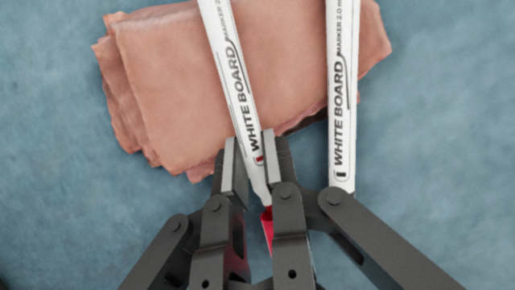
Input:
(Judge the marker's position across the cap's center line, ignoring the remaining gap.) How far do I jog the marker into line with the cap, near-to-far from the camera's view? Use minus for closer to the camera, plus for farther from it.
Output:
-2 mm

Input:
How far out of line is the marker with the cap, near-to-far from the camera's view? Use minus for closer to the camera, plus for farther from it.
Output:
+2 mm
